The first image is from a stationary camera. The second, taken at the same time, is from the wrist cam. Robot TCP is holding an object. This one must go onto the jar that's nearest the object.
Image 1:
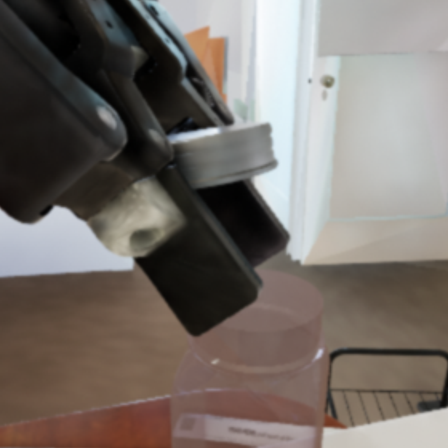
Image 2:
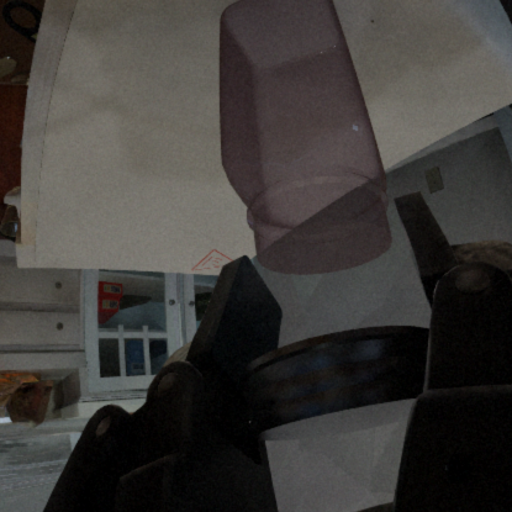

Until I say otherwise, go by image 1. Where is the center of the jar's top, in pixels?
(256, 296)

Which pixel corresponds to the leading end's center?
(199, 176)

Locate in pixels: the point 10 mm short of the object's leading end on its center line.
(193, 141)

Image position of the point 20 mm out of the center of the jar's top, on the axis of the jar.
(257, 231)

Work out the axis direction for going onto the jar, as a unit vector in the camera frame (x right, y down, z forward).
[0.04, 0.92, 0.39]

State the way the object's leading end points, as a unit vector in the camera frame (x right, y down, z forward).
[0.16, 0.95, 0.26]

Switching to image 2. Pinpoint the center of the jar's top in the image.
(325, 251)

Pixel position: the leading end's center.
(343, 366)

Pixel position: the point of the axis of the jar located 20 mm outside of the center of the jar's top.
(335, 323)

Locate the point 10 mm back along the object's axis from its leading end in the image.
(352, 413)

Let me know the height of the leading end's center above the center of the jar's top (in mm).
32.8 mm

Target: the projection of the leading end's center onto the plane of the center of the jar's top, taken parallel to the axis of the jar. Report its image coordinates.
(323, 222)

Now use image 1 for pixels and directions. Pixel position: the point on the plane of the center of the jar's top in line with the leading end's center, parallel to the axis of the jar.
(202, 280)

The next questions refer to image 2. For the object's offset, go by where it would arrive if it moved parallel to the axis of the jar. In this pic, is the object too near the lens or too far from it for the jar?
Too near

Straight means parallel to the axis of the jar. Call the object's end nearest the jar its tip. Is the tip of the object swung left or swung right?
It's swung left.

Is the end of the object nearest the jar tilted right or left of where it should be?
left

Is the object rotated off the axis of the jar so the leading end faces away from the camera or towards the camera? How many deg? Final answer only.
Away, 10 degrees

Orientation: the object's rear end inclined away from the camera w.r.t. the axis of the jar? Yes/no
No

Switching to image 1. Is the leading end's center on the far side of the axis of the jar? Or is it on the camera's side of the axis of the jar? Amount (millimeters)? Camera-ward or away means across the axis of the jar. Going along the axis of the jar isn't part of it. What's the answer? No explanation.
Far side, 10.0 mm

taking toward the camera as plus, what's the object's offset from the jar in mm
-10.0 mm
